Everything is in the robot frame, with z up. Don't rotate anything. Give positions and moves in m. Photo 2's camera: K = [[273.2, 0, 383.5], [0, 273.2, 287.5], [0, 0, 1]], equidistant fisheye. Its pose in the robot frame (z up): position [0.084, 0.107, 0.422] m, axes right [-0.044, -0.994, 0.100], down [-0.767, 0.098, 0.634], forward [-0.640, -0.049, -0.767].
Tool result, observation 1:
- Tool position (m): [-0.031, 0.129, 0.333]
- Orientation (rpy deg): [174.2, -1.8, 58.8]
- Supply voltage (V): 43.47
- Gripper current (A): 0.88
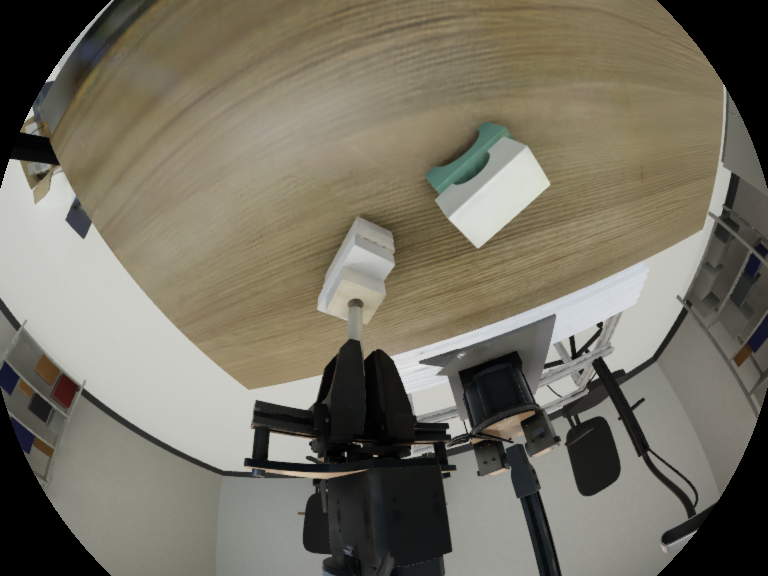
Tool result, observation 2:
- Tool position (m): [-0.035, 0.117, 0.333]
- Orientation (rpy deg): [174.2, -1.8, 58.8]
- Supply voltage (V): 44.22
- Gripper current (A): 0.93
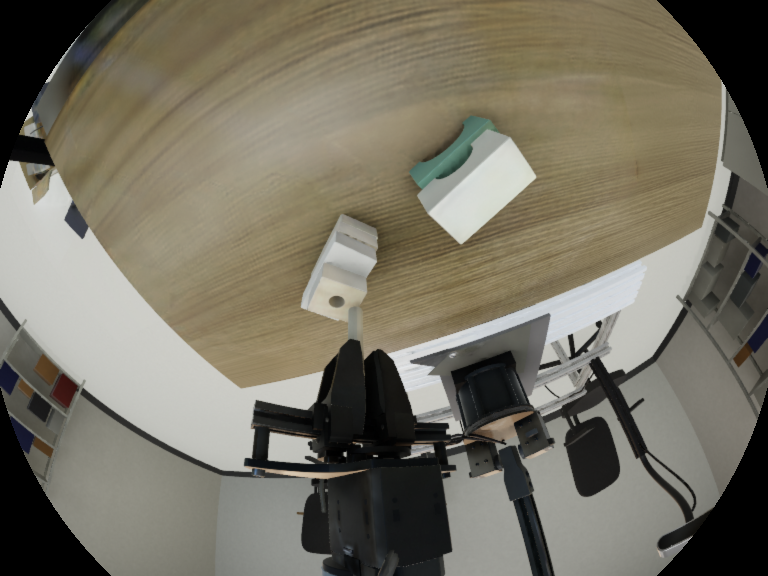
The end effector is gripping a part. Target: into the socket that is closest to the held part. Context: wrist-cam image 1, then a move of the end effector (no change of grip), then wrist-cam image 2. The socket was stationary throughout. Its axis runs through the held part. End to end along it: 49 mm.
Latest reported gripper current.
0.93 A

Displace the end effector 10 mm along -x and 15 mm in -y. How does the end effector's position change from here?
[-0.010, -0.015, 0.000]

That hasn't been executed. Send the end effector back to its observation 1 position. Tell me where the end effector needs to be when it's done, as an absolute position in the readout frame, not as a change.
[-0.031, 0.129, 0.333]
